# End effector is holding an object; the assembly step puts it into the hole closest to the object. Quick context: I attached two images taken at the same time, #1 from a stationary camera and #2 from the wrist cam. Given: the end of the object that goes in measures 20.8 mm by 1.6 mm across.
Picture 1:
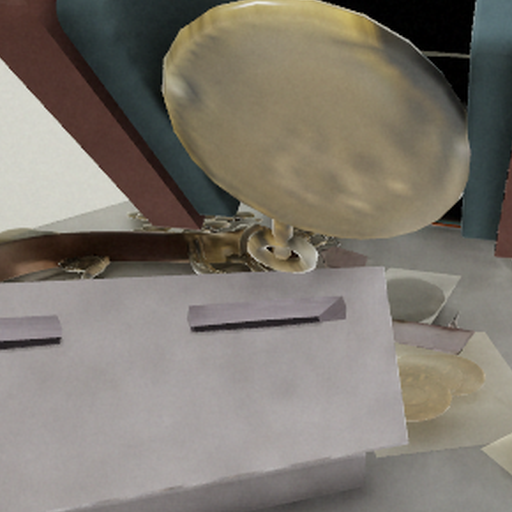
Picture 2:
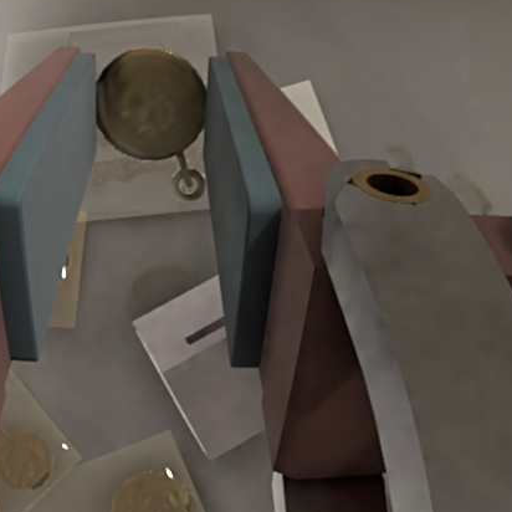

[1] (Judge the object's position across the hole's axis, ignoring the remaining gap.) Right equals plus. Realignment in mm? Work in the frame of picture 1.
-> 2.5 mm
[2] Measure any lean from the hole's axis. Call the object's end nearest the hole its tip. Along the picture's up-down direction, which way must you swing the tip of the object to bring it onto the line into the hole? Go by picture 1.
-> Upward
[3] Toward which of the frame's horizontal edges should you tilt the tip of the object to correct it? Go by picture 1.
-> Toward the top edge
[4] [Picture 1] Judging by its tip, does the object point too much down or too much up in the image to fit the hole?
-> down
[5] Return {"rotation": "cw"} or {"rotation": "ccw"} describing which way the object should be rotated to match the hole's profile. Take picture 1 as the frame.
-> {"rotation": "ccw"}
